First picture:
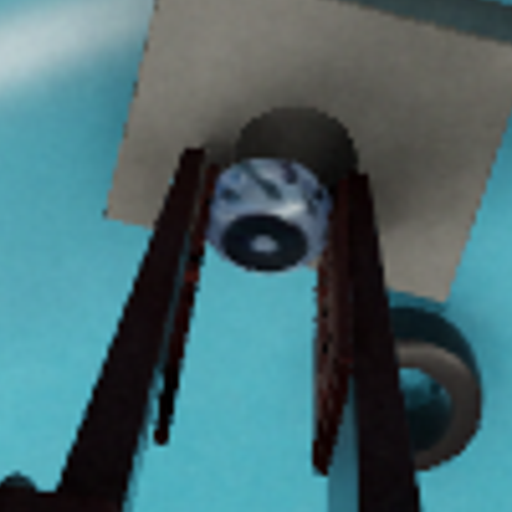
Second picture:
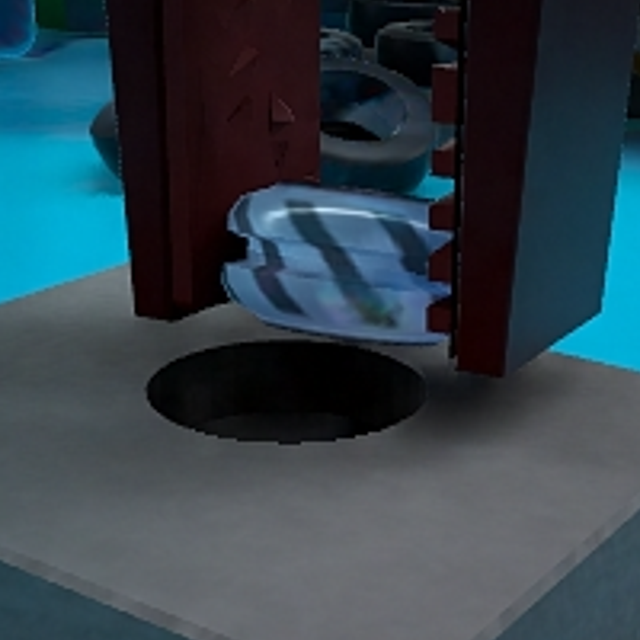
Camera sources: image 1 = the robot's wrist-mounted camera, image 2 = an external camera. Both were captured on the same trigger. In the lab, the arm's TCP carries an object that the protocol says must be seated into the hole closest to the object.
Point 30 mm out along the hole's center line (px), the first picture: [283, 266]
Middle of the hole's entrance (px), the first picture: [295, 161]
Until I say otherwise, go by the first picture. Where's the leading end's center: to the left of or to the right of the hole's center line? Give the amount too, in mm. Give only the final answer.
Left, 3.8 mm
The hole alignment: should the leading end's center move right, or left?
Right
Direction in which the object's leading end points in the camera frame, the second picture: [-0.13, 0.99, 0.11]
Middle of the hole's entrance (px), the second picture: [287, 386]
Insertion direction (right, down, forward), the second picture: [-0.03, 0.93, 0.36]
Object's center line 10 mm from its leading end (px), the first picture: [265, 235]
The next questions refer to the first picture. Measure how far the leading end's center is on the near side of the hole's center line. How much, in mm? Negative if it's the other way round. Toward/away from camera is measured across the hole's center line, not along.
-3.8
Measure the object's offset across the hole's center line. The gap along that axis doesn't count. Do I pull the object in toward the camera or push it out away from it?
Pull it in toward the camera, 3.8 mm.
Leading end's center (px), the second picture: [349, 333]
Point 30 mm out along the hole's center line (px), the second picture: [288, 24]
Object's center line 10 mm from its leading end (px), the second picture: [364, 216]
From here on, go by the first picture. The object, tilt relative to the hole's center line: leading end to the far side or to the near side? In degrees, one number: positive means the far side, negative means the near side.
-16
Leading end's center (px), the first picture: [271, 190]
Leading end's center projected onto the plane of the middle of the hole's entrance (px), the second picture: [348, 380]
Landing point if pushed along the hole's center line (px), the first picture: [273, 176]
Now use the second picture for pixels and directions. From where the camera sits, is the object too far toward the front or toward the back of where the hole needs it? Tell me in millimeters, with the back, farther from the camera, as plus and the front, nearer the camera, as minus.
+1.6 mm
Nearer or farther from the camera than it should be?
farther
